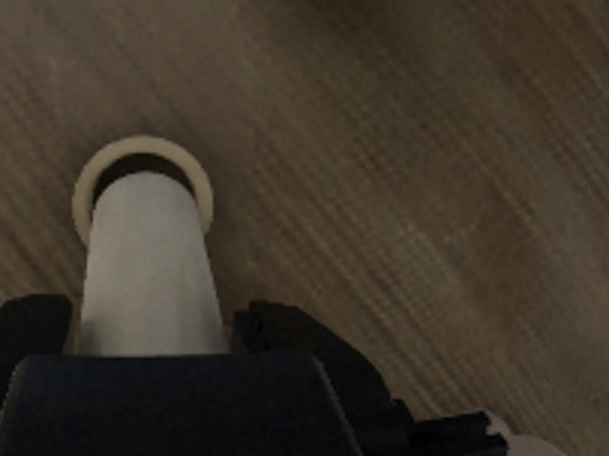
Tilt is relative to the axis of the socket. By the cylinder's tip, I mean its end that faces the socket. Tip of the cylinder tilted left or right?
Left
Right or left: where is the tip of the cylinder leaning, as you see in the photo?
left
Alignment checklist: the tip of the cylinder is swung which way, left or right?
left
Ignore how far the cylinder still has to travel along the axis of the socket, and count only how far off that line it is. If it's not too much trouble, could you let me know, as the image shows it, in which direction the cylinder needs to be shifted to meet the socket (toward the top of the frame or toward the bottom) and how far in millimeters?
Toward the top of the frame, 3.4 mm
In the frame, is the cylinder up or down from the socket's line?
It's down from the line in the frame.
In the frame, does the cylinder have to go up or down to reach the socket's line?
It has to go up in the frame.
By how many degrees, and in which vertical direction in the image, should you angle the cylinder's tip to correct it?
18° down
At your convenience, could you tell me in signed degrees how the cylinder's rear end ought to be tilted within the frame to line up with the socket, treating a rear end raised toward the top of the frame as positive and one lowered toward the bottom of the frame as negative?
+18°
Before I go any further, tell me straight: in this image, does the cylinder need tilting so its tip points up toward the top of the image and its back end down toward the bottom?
No
